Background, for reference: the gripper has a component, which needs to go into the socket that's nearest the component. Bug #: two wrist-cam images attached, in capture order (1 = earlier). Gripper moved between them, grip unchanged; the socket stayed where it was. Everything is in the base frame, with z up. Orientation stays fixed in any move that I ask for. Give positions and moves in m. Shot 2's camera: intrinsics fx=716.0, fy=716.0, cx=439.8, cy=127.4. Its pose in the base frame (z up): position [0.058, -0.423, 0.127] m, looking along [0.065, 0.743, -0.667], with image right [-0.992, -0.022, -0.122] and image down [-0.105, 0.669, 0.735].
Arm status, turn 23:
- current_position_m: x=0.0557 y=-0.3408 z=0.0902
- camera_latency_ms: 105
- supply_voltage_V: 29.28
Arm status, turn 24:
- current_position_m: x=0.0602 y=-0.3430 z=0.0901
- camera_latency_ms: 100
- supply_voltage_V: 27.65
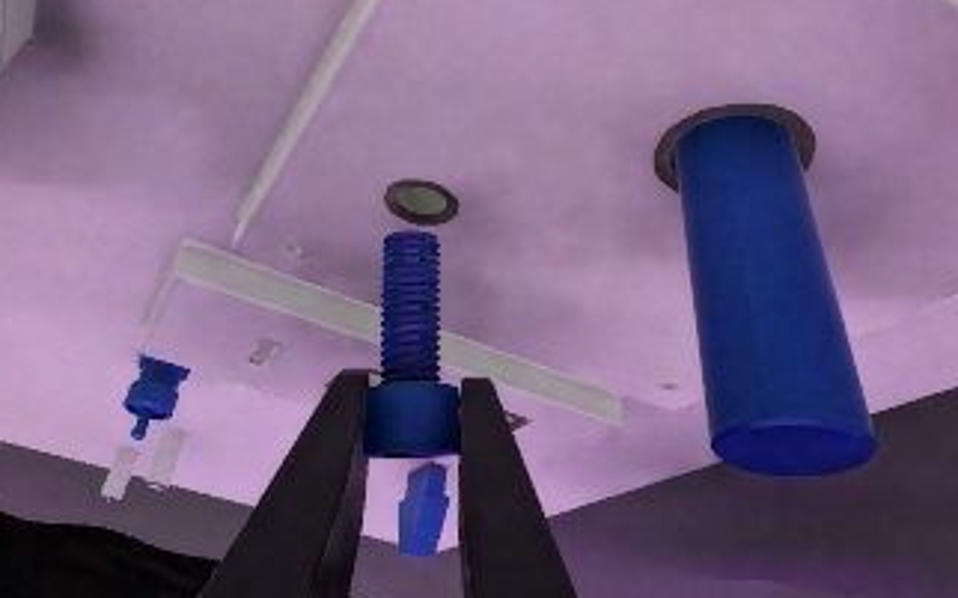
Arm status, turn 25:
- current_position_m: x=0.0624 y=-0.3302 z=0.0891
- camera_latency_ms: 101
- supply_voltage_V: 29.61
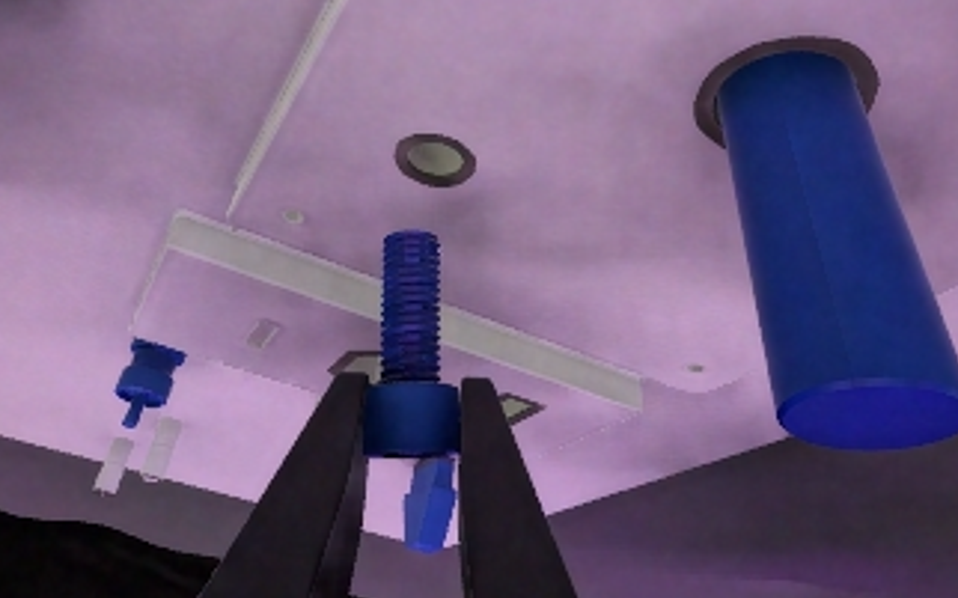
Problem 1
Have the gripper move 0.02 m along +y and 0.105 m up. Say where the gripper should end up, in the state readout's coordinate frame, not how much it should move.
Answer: x=0.0624 y=-0.3102 z=0.1941
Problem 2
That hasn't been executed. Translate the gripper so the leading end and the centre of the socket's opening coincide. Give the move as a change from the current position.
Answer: x=-0.0017 y=-0.0025 z=-0.0130
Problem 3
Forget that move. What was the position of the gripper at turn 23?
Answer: x=0.0557 y=-0.3408 z=0.0902
